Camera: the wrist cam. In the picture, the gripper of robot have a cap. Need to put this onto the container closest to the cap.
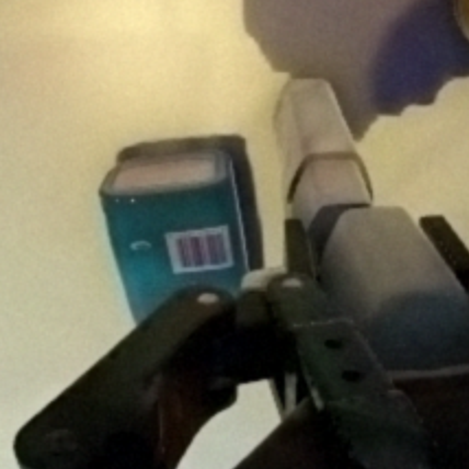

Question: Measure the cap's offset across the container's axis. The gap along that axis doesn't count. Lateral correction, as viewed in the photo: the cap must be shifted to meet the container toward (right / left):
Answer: Left
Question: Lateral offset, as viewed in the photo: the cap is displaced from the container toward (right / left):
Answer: Right
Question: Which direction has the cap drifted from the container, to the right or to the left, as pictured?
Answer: It has drifted to the right.
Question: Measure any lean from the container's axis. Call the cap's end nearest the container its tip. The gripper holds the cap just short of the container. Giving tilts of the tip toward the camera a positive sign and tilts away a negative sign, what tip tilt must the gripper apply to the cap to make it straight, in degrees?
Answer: +10°
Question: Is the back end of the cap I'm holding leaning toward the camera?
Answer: Yes.
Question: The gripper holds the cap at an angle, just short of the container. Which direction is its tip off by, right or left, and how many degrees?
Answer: Left, 3 degrees
